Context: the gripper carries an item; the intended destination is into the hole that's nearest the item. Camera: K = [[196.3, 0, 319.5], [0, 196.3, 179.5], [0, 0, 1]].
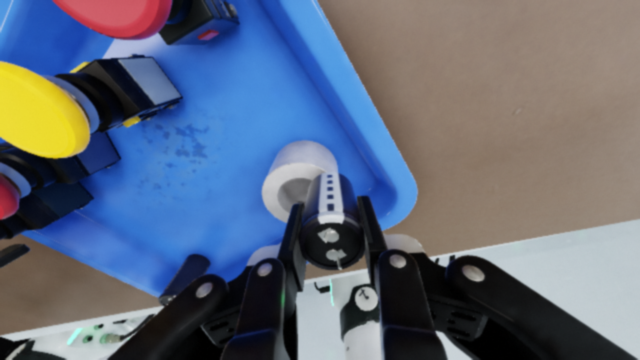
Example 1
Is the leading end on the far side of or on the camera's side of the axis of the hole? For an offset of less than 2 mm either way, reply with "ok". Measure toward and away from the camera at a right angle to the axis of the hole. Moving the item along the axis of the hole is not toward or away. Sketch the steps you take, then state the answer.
Leading end at (330, 192), hole at (301, 198)
Gap along the axis ≈ 8.3 mm
Pushed straight in, it lands at (330, 185)
Its miss has a component of 14.4 px towards the camera
Scale that way ≈ 1.11 px/mm
Offset = 14.4 / 1.11 = 13.0 mm
So: Camera's side
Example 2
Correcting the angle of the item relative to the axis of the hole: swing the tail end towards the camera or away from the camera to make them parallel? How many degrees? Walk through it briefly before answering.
Leading end at (330, 192)
50 mm back along its center line: (332, 242)
If it were straight, that would be at (333, 256)
The difference has a component of 11.9 px towards the camera
At about 1.46 px/mm, that's 11.9 / 1.46 = 8.2 mm
Its tail end leans asin(8.2 / 50) = 9° that way, so its leading end points away from the camera
So: 9 degrees away
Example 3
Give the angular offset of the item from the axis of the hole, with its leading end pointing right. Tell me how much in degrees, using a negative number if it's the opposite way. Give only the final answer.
2
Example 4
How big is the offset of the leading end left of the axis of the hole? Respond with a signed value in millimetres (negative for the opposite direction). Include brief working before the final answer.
Leading end at (330, 192), hole at (301, 198)
Gap along the axis ≈ 8.3 mm
Pushed straight in, it lands at (330, 185)
Its miss has a component of 28.1 px right
Scale that way ≈ 1.37 px/mm
Offset = 28.1 / 1.37 = 20.5 mm
So: -20.5
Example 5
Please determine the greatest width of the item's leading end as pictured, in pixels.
45
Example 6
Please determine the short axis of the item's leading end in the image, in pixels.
40
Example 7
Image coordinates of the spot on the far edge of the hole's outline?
(301, 216)
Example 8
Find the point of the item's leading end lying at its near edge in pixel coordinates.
(332, 171)
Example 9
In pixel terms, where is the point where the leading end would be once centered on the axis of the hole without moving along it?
(300, 205)
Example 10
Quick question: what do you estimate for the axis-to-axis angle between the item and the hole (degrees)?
10
